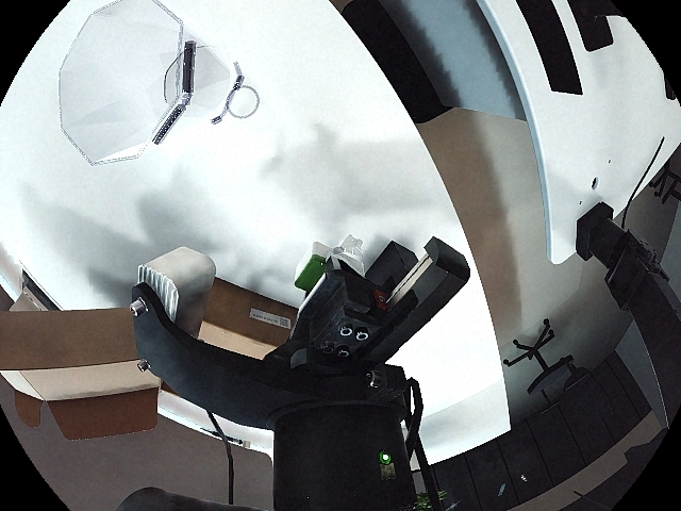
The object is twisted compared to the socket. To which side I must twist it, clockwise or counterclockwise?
Counterclockwise

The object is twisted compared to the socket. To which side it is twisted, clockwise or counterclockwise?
Clockwise

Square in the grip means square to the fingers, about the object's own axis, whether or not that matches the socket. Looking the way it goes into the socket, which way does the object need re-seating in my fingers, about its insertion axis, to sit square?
Counterclockwise

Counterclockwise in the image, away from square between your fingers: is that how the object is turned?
No

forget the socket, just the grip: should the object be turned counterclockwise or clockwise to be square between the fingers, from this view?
counterclockwise
